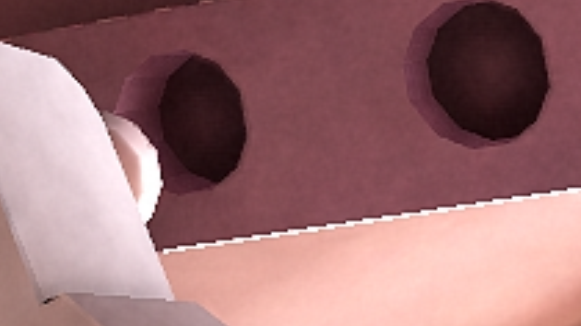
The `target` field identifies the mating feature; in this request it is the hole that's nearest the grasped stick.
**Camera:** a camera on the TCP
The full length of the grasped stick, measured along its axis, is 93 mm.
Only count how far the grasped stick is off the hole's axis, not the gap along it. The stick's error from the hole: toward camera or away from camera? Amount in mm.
Away from camera, 3.4 mm.
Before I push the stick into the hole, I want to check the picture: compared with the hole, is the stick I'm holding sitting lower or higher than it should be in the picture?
lower
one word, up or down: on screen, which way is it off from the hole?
down
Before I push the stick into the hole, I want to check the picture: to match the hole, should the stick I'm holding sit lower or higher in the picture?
higher
